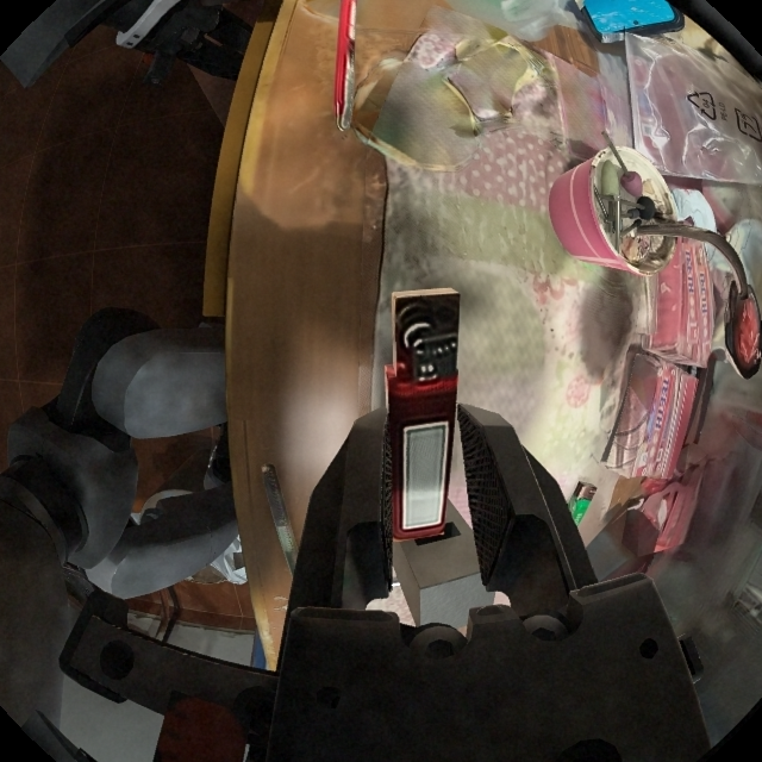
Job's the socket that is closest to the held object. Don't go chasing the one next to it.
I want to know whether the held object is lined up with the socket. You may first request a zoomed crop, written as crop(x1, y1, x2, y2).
crop(250, 270, 550, 570)
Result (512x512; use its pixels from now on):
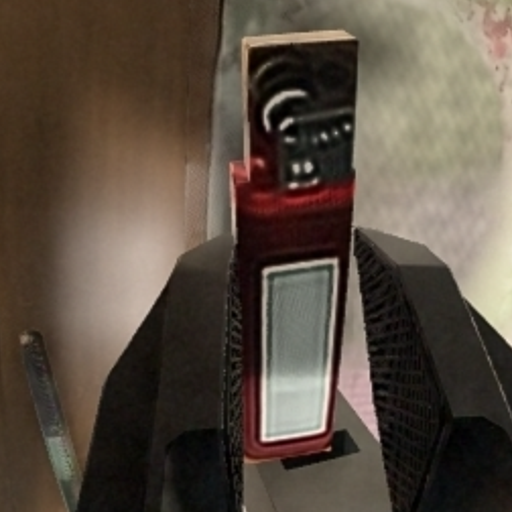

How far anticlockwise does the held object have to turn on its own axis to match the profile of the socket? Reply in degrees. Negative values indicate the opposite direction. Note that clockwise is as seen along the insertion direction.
7.9

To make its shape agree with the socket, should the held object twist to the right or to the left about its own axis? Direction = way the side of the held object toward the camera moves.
right

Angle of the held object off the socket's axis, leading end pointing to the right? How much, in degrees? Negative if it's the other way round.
-2.5

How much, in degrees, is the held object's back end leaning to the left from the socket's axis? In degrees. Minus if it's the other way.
-2.5

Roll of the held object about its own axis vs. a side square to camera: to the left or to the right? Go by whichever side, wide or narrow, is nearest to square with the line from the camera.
right

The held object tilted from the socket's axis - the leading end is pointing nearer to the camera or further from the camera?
further

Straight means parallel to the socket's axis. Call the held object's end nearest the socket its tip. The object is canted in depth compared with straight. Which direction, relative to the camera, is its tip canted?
Away from the camera

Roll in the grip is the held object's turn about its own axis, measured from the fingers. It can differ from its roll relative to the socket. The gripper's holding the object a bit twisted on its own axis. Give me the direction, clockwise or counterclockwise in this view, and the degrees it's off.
Counterclockwise, 6.9°

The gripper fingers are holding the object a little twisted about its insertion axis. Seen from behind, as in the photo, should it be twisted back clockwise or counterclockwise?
Clockwise

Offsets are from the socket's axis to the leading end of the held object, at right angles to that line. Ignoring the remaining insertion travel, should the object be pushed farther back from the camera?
Yes.

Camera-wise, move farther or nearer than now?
Farther

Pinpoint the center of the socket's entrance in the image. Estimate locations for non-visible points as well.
[316, 449]

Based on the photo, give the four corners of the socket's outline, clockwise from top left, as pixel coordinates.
[272, 445], [345, 428], [361, 451], [285, 470]

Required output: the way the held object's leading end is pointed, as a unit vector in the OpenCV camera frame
[0.06, 0.90, 0.43]

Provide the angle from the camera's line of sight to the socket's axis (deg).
51.0°

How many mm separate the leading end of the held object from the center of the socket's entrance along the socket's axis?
10.9 mm

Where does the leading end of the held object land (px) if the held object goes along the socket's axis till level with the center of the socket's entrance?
[286, 479]

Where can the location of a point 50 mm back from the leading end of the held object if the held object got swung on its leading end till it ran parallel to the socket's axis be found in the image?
[274, 229]
